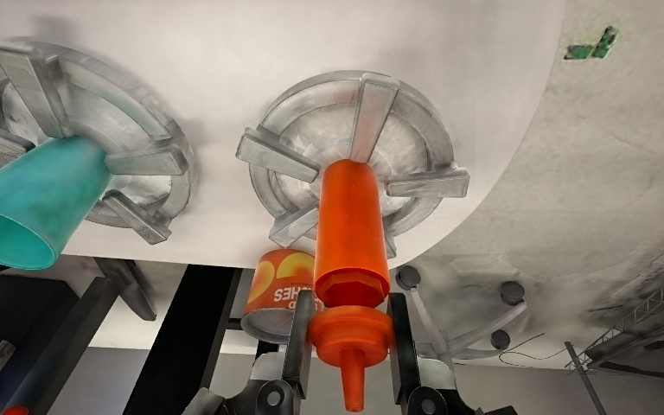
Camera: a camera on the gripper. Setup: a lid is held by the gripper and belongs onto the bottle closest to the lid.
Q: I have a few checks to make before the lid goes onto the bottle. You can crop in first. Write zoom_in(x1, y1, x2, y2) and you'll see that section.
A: zoom_in(260, 195, 480, 415)
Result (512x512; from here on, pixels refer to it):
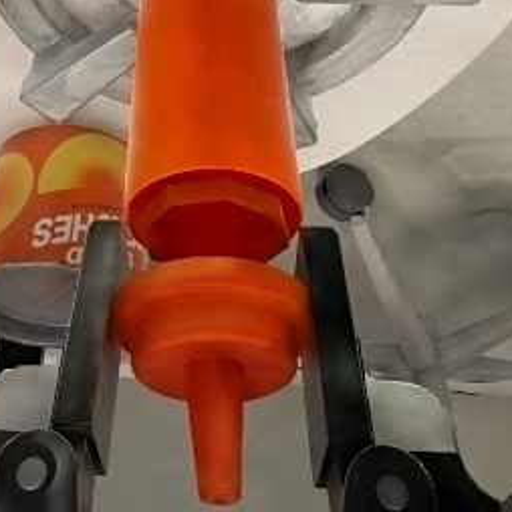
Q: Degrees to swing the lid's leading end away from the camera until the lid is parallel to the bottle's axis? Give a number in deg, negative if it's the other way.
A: 1
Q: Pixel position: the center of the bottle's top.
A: (212, 238)
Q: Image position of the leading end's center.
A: (212, 304)
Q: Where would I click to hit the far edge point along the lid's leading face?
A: (212, 345)
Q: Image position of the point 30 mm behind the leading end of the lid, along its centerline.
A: (213, 498)
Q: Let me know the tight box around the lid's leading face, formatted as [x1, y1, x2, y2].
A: [114, 255, 311, 345]
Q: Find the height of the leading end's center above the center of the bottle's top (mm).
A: 13 mm
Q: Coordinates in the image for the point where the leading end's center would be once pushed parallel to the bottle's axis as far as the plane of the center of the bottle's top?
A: (212, 239)
